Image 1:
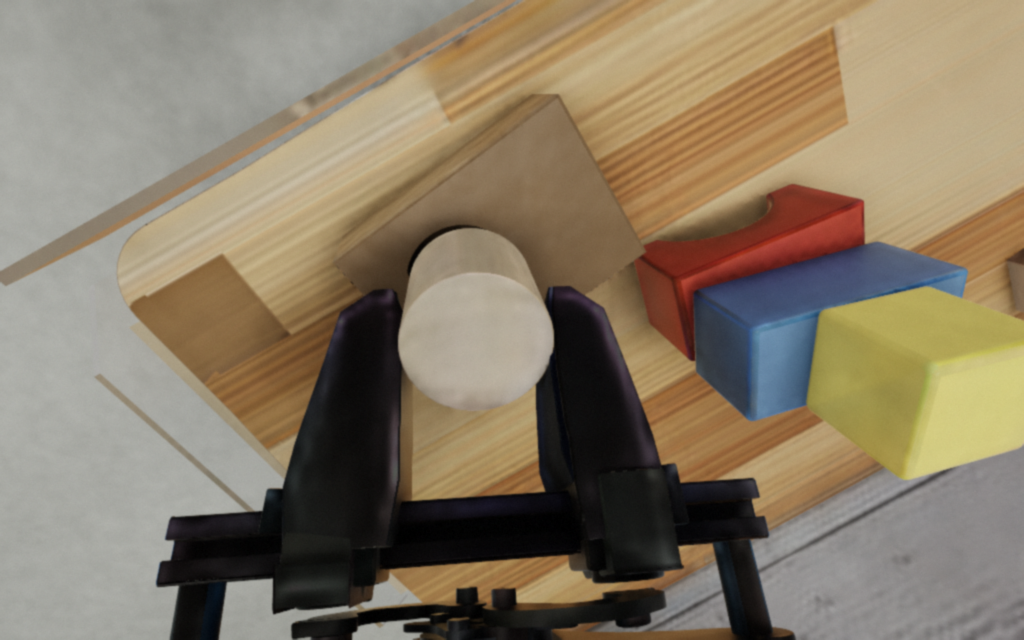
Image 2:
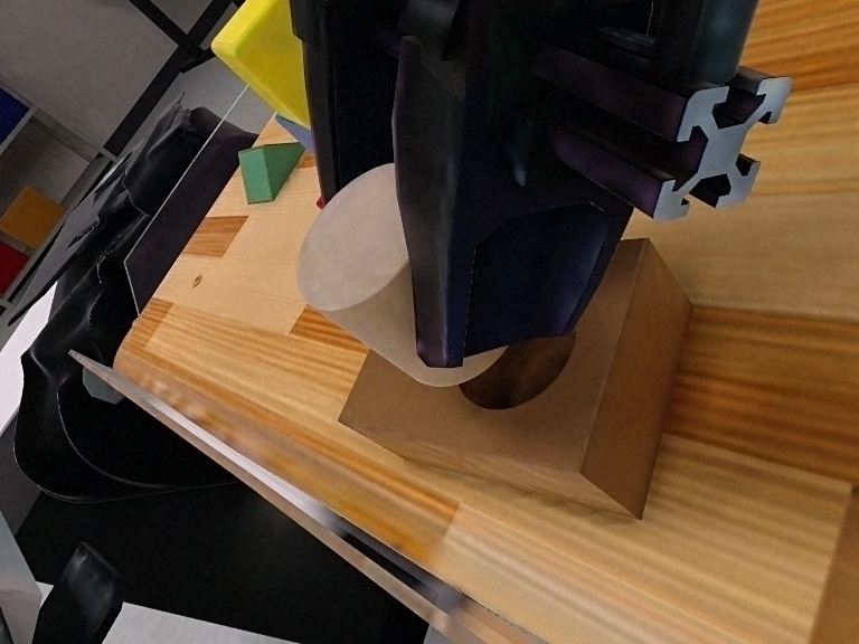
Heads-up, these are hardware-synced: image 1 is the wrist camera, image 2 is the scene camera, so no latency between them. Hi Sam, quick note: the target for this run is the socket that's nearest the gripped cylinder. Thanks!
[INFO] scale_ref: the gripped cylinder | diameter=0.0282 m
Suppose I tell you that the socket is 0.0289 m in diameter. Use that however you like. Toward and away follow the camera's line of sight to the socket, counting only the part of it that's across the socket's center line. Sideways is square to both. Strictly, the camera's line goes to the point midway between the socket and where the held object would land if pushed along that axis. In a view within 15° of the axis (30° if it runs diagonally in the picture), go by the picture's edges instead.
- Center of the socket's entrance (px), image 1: (462,279)
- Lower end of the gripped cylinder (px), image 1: (470,286)
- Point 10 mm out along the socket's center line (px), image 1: (467,292)
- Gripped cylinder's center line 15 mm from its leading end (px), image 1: (473,313)
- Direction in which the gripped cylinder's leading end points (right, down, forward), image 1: [-0.11, -0.42, 0.90]
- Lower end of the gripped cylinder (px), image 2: (458,320)
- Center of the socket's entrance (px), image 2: (512,345)
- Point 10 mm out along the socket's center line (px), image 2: (485,321)
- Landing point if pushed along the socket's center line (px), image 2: (500,356)
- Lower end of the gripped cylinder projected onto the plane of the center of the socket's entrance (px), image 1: (463,267)
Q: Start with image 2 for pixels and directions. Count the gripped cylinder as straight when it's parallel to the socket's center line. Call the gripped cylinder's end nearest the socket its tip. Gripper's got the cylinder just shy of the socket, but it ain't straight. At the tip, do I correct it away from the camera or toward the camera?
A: Toward
